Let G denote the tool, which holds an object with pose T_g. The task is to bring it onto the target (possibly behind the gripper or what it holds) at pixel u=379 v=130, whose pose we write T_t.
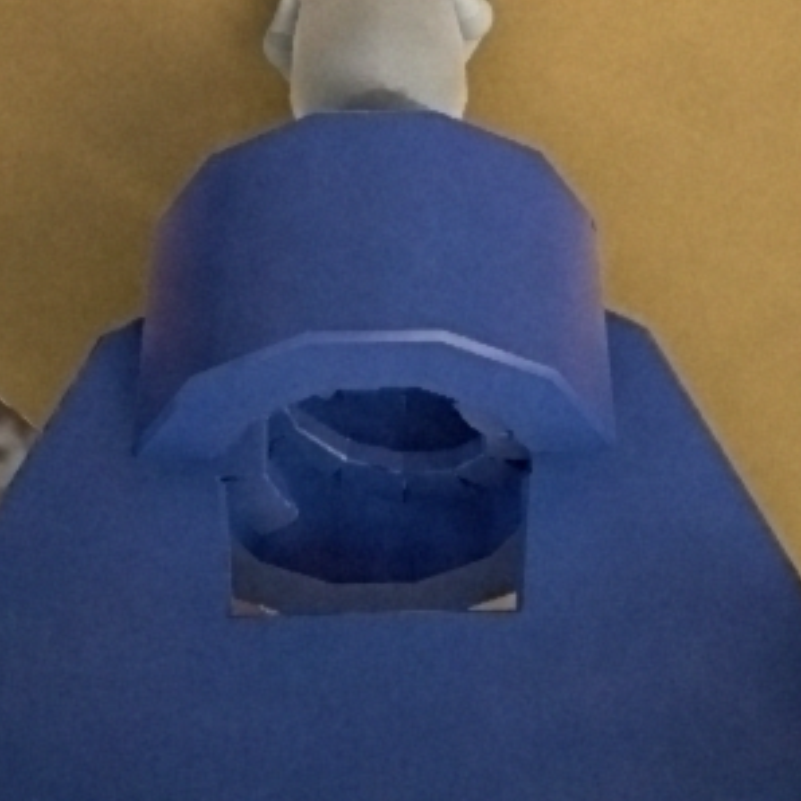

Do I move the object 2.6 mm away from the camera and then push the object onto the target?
No. That move goes the wrong way. Swing the object's tail end 16° towards the camera, pivoting on its leading end. Shift the object 2.6 mm towards the camera. Then push it straight on.
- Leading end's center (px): [375, 252]
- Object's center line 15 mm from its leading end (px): [374, 548]
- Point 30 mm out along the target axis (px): [382, 585]
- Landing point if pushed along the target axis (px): [375, 175]
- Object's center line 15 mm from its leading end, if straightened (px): [376, 476]
